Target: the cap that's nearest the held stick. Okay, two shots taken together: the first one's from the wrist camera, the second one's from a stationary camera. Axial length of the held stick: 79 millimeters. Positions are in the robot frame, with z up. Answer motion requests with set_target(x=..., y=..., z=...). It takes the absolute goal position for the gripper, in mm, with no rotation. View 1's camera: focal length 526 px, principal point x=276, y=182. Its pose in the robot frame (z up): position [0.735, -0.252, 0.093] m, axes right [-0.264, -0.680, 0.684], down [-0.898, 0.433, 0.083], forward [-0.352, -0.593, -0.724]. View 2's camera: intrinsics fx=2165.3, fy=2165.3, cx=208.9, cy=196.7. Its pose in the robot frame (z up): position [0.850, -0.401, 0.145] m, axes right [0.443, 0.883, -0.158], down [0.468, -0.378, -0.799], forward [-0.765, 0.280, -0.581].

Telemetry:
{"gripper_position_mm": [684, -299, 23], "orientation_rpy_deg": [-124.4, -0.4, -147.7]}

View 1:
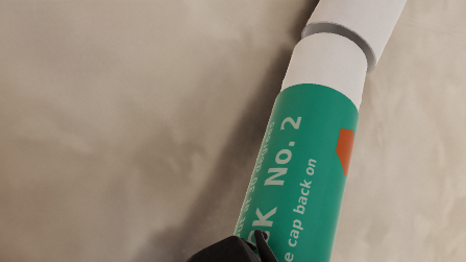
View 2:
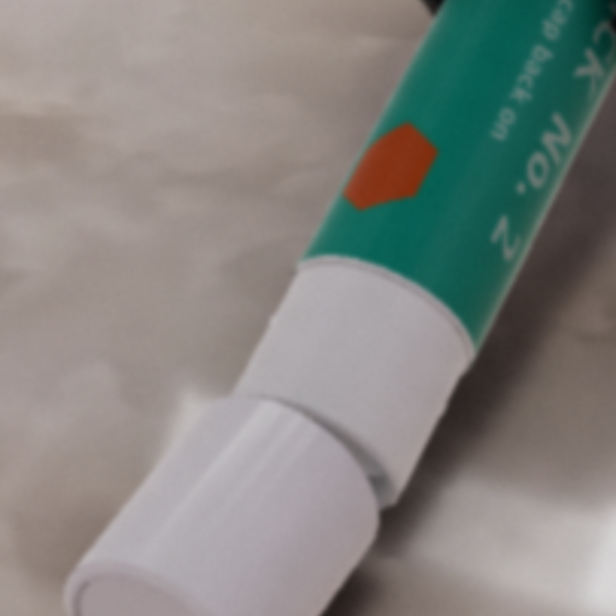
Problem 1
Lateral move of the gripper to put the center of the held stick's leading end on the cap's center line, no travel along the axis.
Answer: set_target(x=683, y=-299, z=23)
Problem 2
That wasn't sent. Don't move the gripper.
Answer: set_target(x=684, y=-299, z=23)
